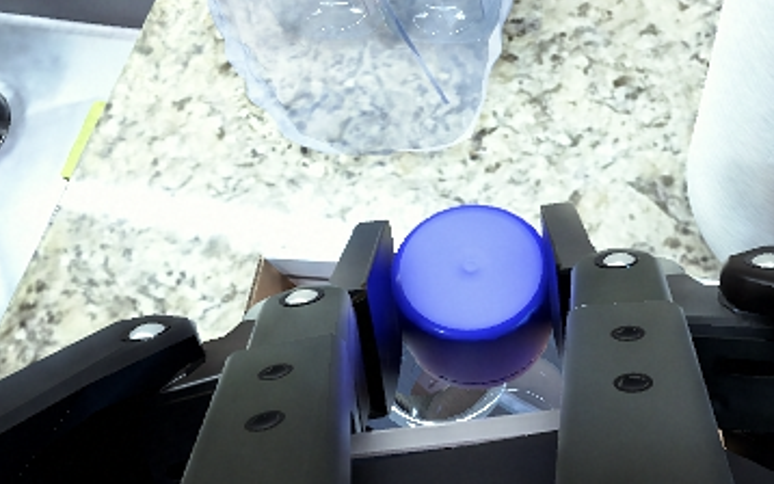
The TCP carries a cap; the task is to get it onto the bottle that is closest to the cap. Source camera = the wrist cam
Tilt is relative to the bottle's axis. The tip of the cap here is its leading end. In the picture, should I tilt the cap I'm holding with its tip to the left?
No

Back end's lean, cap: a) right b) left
a

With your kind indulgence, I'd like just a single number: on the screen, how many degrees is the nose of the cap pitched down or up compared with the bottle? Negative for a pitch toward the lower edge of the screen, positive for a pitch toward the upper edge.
-11°

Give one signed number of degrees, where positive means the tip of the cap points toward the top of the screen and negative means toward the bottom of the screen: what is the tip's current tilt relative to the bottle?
-11

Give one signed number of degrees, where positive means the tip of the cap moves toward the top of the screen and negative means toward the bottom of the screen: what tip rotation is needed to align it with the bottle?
11

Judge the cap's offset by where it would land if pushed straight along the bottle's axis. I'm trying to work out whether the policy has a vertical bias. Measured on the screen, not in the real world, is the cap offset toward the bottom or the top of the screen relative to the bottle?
Top

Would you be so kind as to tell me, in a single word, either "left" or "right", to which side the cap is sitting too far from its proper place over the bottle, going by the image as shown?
right

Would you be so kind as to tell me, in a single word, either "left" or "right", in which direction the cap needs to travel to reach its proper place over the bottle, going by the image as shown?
left

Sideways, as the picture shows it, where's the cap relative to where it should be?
Too far right
